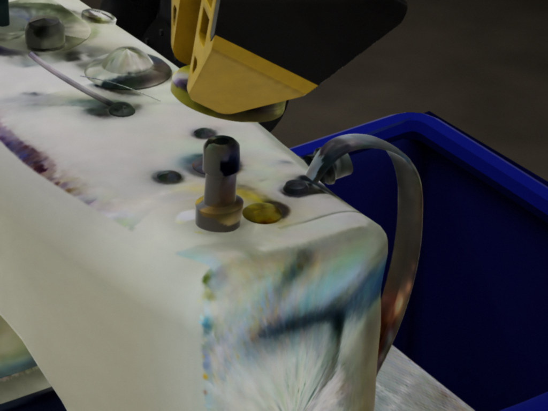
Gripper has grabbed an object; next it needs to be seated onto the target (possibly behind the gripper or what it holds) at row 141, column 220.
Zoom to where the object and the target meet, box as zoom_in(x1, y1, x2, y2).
zoom_in(130, 50, 300, 220)
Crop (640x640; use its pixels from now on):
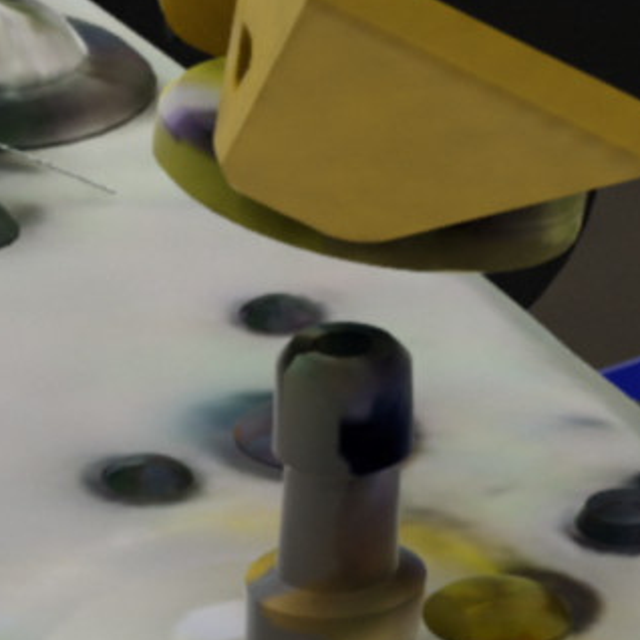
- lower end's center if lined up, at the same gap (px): [342, 181]
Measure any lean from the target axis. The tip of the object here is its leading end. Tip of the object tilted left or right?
Left
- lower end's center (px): [365, 188]
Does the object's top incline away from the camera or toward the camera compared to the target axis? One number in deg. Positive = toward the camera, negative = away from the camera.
-2
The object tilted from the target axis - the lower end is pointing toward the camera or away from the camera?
toward
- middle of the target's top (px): [342, 343]
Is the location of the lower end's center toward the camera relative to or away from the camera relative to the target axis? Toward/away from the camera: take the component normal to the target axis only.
toward
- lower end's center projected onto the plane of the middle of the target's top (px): [364, 349]
